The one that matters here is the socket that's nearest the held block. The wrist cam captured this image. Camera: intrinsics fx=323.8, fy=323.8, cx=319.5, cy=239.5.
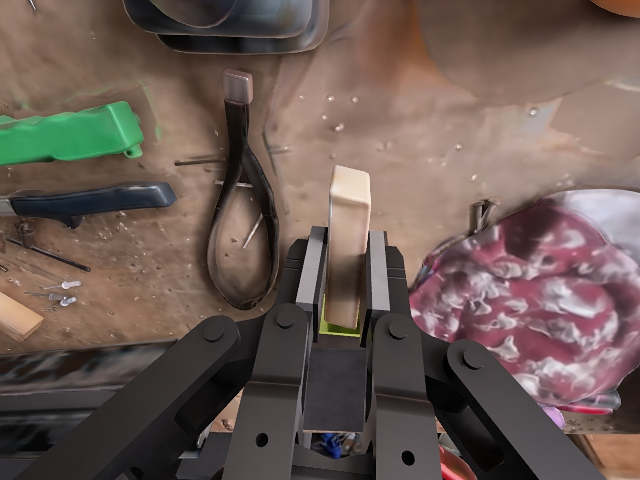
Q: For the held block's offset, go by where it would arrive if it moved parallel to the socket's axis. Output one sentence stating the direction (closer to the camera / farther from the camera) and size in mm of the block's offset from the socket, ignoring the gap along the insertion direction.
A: The block is 2.1 mm closer to the camera.

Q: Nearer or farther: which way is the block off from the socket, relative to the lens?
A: Nearer

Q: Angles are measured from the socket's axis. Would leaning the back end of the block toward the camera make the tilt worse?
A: Yes

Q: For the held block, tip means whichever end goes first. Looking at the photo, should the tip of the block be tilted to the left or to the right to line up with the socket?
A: To the right.

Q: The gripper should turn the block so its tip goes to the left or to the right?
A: So the tip goes to the right.
